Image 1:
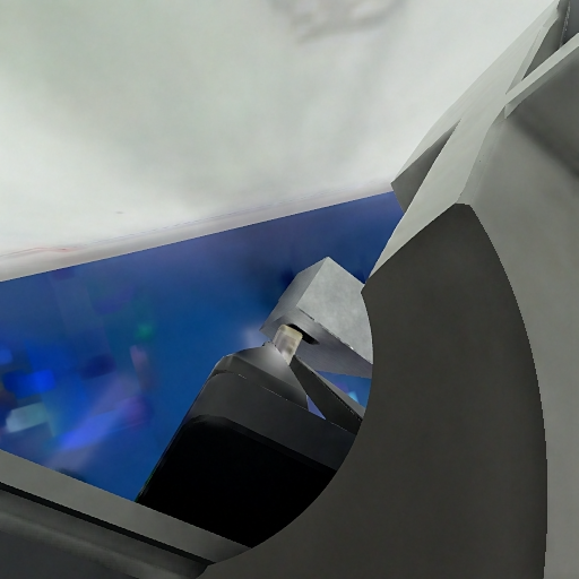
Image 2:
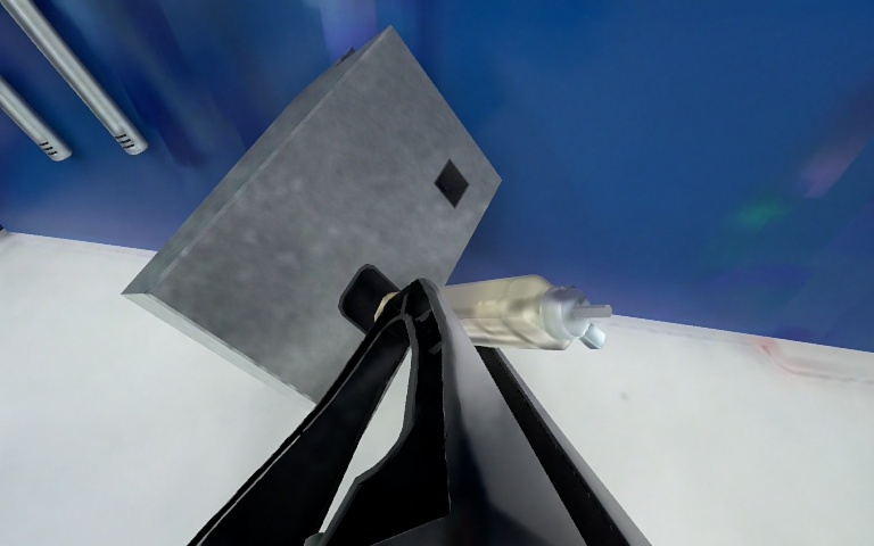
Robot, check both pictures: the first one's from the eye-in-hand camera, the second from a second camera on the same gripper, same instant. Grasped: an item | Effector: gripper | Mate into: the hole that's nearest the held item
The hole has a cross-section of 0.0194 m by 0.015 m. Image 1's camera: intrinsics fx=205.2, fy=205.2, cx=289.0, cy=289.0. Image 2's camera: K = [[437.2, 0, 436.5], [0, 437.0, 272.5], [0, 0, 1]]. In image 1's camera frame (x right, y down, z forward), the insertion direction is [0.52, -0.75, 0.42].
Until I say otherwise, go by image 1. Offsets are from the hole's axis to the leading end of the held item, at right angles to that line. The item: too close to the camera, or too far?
Too close
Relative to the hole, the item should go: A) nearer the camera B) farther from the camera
B
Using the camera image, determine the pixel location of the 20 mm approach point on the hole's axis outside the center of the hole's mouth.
(283, 365)
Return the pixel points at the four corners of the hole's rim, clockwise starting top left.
(285, 326), (292, 323), (320, 343), (309, 344)
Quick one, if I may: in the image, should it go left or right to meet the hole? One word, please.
right
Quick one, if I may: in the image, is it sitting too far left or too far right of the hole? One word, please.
left
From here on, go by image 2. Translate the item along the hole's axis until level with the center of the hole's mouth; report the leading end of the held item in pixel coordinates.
(394, 318)
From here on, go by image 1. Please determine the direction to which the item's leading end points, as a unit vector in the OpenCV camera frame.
[0.42, -0.81, 0.42]
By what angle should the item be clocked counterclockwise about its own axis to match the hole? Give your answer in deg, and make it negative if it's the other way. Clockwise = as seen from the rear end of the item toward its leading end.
-6.6
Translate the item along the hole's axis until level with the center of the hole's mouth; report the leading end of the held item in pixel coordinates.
(292, 327)
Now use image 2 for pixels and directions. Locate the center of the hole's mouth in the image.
(377, 306)
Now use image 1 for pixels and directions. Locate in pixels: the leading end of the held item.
(291, 329)
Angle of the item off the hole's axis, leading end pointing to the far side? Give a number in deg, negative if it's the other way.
-0.9
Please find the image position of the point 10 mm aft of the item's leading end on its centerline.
(284, 345)
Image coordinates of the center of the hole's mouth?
(301, 334)
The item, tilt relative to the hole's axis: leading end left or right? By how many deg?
left, 6.6°
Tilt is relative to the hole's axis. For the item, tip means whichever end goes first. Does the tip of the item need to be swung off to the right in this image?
Yes.
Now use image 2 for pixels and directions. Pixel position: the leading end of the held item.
(396, 318)
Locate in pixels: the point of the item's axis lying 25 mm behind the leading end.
(451, 316)
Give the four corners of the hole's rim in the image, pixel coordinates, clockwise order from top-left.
(367, 262), (412, 304), (386, 348), (337, 307)
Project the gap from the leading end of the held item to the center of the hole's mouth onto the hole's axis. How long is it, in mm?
1.0 mm
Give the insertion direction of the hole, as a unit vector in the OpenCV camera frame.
[-0.67, 0.04, 0.74]
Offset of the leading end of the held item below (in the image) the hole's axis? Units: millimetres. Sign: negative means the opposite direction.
3.3
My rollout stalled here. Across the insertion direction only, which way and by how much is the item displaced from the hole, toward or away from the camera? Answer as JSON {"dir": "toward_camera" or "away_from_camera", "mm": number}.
{"dir": "away_from_camera", "mm": 5.9}
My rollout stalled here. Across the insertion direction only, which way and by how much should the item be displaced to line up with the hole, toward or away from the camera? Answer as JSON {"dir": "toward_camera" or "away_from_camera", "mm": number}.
{"dir": "toward_camera", "mm": 5.9}
